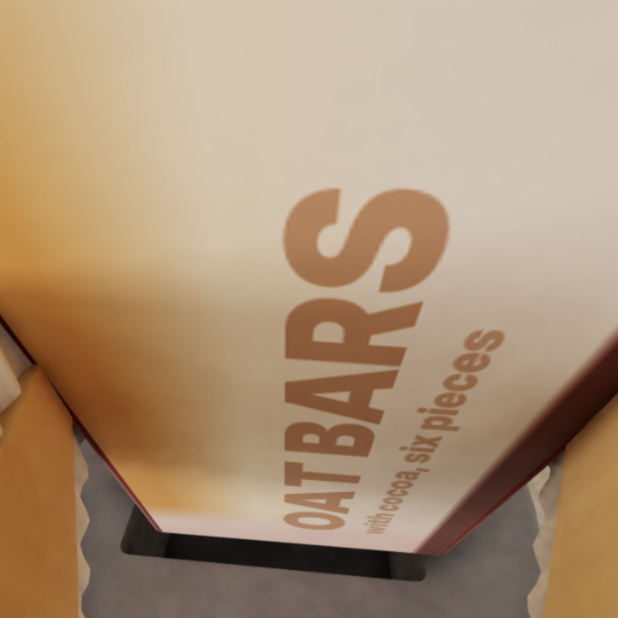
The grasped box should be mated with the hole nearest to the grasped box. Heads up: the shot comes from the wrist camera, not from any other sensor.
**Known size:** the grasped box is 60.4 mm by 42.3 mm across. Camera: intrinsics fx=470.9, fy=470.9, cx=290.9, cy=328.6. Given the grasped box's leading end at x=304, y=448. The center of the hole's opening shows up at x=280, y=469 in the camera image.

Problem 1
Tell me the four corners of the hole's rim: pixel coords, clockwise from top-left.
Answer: x=175, y=388, x=404, y=406, x=427, y=582, x=117, y=553
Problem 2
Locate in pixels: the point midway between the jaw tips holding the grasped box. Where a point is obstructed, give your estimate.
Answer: x=316, y=310
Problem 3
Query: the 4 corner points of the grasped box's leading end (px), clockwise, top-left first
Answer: x=194, y=364, x=425, y=380, x=446, y=557, x=154, y=533
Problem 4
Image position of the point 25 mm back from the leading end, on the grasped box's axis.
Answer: x=309, y=395
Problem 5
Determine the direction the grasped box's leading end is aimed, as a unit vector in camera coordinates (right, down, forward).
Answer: [-0.01, 0.61, 0.79]
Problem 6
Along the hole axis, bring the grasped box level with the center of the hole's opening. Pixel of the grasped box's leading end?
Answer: x=303, y=463
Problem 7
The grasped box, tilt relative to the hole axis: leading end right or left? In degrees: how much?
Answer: 0°
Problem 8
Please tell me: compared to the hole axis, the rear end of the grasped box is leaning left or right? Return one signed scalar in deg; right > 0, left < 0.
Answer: 0
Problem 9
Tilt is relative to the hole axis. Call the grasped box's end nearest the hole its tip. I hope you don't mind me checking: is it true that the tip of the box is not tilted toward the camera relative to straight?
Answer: Yes
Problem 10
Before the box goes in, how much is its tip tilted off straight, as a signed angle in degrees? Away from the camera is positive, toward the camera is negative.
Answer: +11°
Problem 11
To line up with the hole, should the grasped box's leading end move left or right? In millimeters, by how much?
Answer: 5 mm left
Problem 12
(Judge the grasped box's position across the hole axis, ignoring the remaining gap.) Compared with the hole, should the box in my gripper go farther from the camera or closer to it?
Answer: It should go closer to the camera.
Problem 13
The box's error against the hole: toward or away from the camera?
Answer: Away
